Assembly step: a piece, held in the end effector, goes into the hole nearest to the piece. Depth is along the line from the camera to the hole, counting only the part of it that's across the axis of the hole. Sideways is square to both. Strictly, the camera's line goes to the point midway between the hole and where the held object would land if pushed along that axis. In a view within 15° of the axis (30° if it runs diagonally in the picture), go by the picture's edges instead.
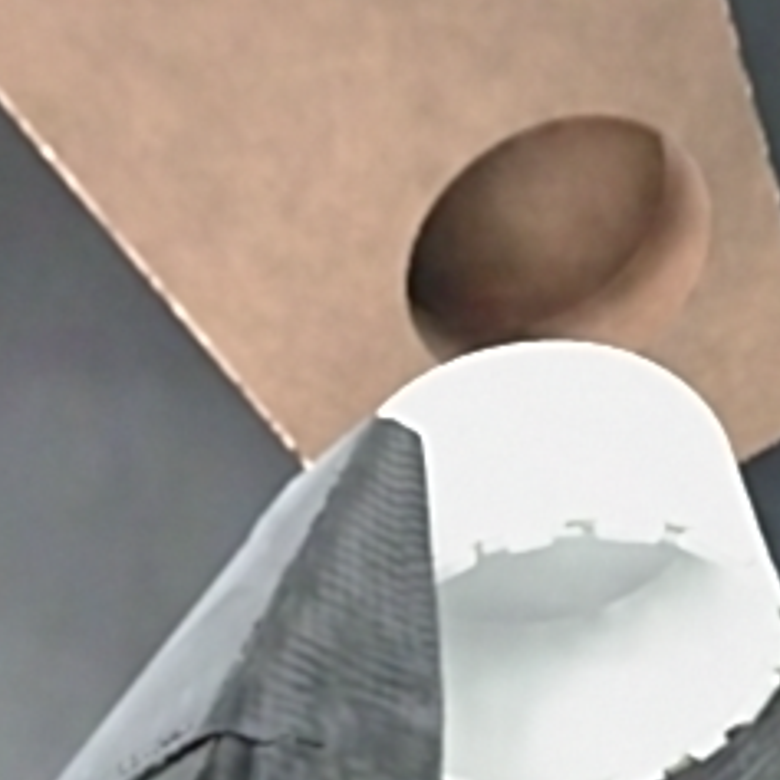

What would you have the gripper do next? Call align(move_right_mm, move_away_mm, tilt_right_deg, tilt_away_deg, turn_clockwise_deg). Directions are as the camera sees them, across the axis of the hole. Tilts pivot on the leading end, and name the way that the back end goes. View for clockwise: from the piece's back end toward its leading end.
align(11.7, 6.8, 11, 5, 0)
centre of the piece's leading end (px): (534, 488)
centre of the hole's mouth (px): (563, 263)
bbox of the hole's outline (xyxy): [405, 115, 710, 391]
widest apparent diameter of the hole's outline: 326 px
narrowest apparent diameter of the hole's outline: 251 px
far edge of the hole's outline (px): (616, 365)
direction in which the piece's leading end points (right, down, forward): [-0.17, -0.68, 0.71]
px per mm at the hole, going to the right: 10.5
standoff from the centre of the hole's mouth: 29 mm
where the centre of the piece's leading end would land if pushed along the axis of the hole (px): (426, 276)
